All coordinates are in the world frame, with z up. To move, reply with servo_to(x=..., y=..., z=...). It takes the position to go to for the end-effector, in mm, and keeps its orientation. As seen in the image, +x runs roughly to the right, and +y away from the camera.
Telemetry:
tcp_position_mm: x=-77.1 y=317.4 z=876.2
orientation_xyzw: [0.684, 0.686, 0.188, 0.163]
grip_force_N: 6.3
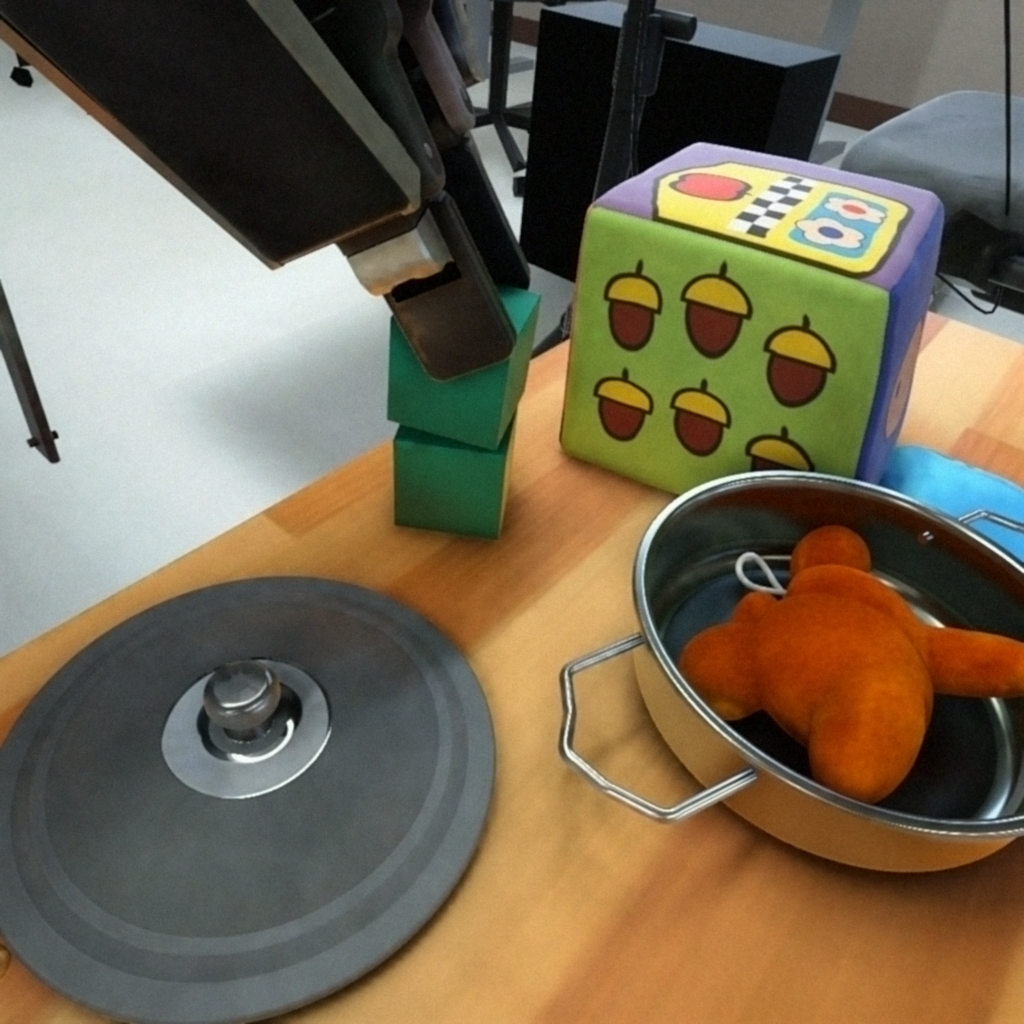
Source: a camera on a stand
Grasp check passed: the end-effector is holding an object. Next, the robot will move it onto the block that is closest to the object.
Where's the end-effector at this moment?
x=-77.1 y=317.4 z=876.2
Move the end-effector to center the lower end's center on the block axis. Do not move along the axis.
servo_to(x=-76.8, y=317.0, z=876.2)
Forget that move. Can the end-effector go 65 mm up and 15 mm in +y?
servo_to(x=-77.1, y=332.4, z=941.2)
